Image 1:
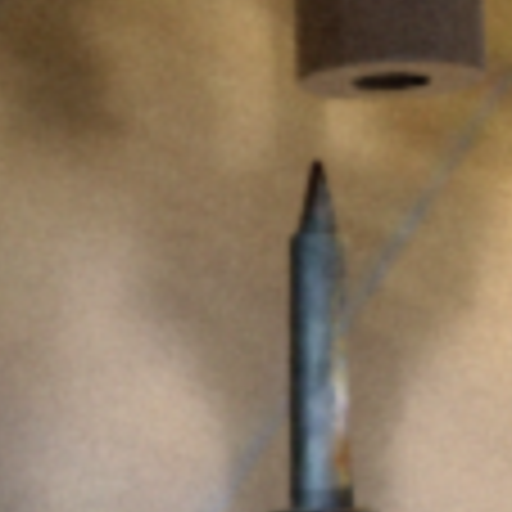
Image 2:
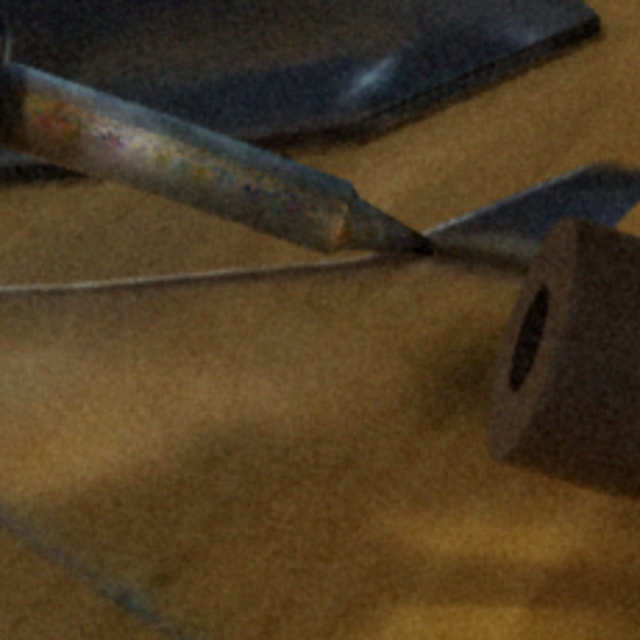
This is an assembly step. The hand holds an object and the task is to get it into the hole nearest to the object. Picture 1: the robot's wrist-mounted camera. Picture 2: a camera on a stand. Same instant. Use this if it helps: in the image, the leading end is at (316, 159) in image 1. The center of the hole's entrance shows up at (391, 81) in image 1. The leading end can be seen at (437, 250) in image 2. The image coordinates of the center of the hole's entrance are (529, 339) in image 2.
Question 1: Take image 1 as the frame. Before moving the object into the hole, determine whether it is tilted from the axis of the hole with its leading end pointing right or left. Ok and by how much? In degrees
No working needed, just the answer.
0 degrees

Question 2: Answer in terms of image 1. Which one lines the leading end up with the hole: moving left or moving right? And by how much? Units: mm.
right, 8.9 mm

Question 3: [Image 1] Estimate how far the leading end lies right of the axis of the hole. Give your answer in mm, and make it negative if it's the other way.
-8.9
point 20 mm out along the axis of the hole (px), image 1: (398, 255)
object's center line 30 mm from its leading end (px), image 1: (327, 420)
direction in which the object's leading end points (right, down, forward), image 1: [-0.04, -1.00, 0.03]
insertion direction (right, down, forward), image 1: [-0.04, -1.00, 0.02]
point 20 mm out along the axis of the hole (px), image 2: (301, 271)
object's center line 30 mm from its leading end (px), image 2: (106, 150)
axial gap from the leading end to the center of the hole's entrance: 8.6 mm
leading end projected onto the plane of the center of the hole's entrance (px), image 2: (529, 278)
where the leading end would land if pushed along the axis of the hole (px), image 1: (313, 85)
